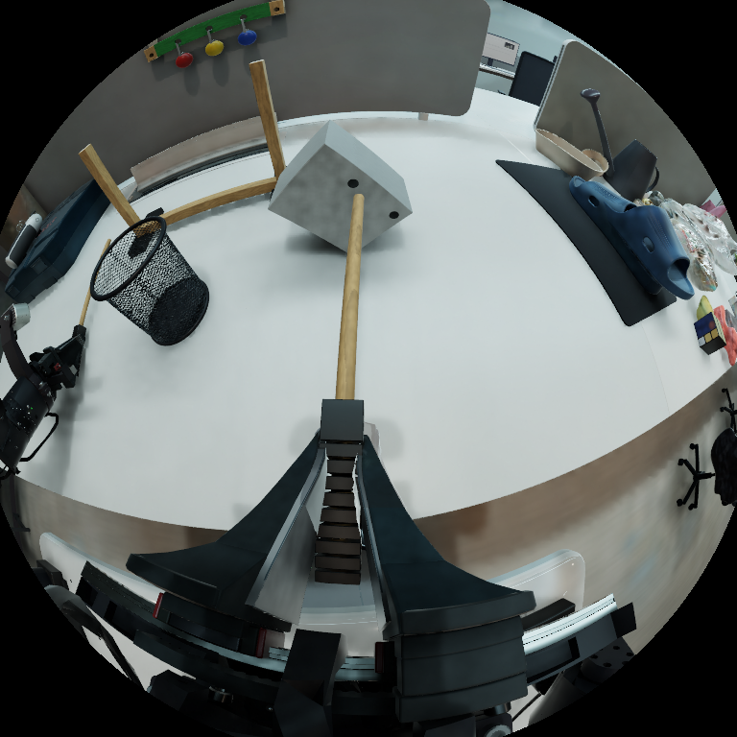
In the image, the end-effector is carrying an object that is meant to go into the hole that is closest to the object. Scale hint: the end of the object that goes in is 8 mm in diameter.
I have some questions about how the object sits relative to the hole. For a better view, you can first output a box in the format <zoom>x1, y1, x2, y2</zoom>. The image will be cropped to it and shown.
<zoom>300, 140, 400, 240</zoom>
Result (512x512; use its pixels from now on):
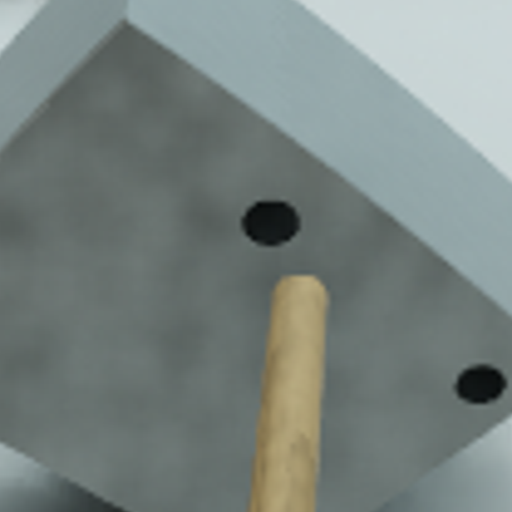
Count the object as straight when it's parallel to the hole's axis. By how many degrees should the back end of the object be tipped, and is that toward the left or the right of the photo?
4°, toward the right.
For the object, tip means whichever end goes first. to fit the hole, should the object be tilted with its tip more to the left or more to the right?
left
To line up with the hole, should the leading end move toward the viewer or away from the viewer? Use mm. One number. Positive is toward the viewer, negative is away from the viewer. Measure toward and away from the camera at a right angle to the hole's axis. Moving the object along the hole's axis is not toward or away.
2.6
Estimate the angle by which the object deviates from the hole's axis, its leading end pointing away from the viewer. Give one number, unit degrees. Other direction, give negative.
5
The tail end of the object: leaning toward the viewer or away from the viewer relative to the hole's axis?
Toward
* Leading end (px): (300, 293)
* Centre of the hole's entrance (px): (270, 223)
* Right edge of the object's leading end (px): (328, 294)
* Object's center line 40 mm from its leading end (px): (287, 445)
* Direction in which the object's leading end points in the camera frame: [0.02, -0.91, 0.41]
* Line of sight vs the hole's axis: 31°
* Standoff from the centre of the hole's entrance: 17.2 mm
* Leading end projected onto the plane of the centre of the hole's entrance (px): (297, 235)
